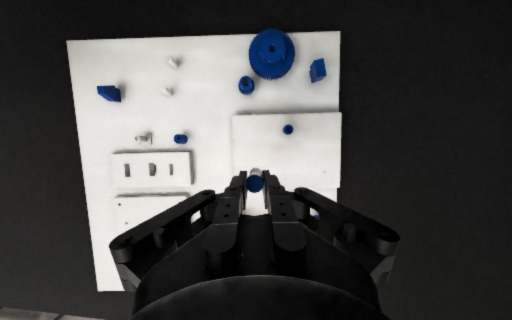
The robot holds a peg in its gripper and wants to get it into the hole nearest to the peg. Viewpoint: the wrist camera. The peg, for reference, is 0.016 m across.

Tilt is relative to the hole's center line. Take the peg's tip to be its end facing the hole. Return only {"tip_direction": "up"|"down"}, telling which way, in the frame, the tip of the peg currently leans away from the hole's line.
{"tip_direction": "down"}
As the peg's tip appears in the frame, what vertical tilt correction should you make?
Tip tilted up
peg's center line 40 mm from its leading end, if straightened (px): (254, 187)
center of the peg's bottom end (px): (255, 178)
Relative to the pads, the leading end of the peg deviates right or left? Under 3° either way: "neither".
neither
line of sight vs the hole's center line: 10°
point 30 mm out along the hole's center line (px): (255, 177)
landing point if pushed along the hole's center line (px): (255, 173)
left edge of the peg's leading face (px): (248, 178)
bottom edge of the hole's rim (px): (255, 179)
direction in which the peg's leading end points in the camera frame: [0.01, 0.02, 1.00]
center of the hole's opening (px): (255, 173)
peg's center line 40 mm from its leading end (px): (254, 182)
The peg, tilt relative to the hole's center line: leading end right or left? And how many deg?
0°
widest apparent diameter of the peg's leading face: 14 px
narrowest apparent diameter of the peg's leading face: 13 px
